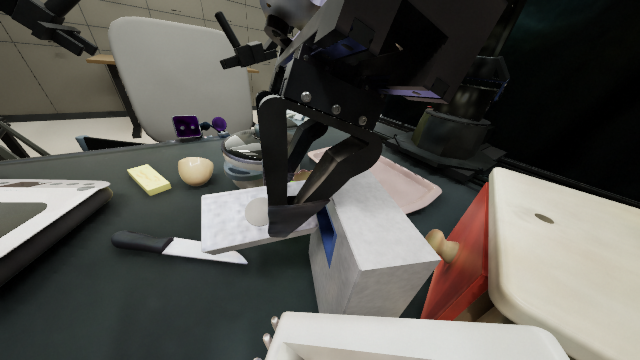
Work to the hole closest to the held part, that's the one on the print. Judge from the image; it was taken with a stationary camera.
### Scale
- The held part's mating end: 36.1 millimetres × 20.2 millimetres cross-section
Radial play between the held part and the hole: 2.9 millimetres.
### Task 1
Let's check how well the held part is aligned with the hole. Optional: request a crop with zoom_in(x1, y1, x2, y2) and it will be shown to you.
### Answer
zoom_in(150, 100, 350, 300)
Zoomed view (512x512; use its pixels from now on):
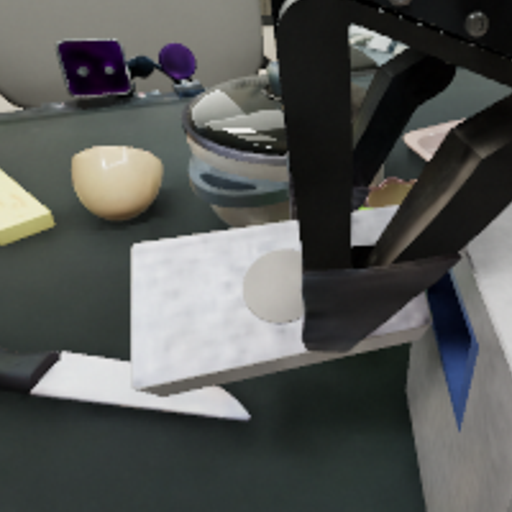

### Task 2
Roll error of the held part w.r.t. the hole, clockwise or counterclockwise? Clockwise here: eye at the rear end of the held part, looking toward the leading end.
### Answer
clockwise

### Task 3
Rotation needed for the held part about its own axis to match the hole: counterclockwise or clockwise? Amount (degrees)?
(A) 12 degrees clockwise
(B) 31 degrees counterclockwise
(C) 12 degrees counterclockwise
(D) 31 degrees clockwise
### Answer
B

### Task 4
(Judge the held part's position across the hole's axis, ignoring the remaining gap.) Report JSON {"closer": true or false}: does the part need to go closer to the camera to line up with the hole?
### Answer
{"closer": true}

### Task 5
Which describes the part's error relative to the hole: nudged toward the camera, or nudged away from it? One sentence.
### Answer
It's nudged away from the camera.

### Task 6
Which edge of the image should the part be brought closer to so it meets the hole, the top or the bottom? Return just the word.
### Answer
bottom

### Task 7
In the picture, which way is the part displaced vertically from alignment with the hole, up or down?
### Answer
Up

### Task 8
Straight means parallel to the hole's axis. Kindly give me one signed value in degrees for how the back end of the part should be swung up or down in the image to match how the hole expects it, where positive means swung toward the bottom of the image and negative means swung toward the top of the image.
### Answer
-7°

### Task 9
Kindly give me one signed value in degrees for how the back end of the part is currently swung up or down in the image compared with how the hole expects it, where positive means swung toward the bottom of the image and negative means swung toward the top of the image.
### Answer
+7°

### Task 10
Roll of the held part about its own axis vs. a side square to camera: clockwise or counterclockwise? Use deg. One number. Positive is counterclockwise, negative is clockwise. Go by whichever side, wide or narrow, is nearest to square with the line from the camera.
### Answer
16

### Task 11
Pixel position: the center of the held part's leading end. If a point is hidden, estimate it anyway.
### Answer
(413, 272)

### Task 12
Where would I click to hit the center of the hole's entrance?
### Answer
(444, 312)

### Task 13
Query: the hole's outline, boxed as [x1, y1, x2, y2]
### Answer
[426, 228, 471, 410]

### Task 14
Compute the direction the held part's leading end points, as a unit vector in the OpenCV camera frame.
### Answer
[0.95, -0.14, 0.27]

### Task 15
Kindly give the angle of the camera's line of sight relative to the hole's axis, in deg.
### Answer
77

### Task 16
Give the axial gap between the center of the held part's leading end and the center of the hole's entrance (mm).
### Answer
6.1

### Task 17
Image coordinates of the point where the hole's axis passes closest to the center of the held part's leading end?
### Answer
(422, 313)

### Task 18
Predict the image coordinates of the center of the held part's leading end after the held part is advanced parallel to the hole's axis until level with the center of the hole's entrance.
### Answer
(433, 271)

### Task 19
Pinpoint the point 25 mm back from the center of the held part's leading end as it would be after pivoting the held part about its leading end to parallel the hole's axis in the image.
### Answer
(326, 276)
